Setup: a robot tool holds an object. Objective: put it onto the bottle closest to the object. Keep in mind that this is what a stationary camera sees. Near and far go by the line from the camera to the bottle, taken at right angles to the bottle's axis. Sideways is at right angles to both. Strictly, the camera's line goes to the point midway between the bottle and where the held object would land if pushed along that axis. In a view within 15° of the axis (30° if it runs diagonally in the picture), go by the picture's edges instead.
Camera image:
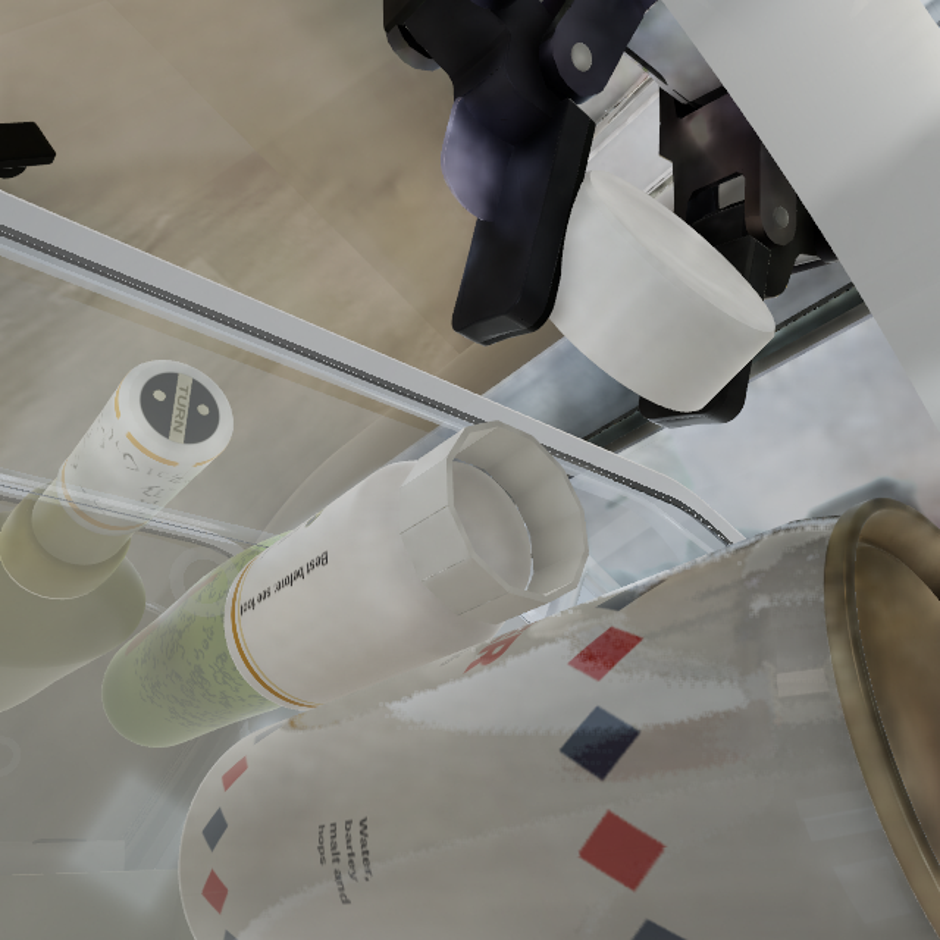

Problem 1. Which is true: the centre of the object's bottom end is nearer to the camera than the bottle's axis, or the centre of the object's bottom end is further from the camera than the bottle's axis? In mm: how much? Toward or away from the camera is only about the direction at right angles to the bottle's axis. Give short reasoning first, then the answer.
Leading end at [614, 326], bottle at [522, 507]
Gap along the axis ≈ 28.3 mm
Pushed straight on, it lands at [512, 395]
Its miss has a component of 50.0 px further from the camera
Scale that way ≈ 3.02 px/mm
Offset = 50.0 / 3.02 = 16.6 mm
So: 16.6 mm further
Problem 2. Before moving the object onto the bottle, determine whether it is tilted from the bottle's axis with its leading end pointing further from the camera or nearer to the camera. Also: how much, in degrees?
8° nearer
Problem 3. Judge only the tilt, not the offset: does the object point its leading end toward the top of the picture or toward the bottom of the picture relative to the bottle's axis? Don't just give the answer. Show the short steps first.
Leading end at [614, 326]
10 mm back along its center line: [650, 285]
If it were straight, that would be at [657, 297]
The difference has a component of 14.3 px toward the top of the picture
At about 5.57 px/mm, that's 14.3 / 5.57 = 2.6 mm
Its rear end leans asin(2.6 / 10) = 15° that way, so its leading end points toward the bottom of the picture
So: Down
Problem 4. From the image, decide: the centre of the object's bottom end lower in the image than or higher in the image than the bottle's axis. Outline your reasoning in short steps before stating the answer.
Leading end at [614, 326], bottle at [522, 507]
Gap along the axis ≈ 28.3 mm
Pushed straight on, it lands at [512, 395]
Its miss has a component of 100.4 px toward the top of the picture
Scale that way ≈ 4.93 px/mm
Offset = 100.4 / 4.93 = 20.4 mm
So: Higher
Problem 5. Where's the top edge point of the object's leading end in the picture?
[532, 247]
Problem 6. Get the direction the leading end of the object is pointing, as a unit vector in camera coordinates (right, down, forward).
[-0.55, 0.64, 0.53]
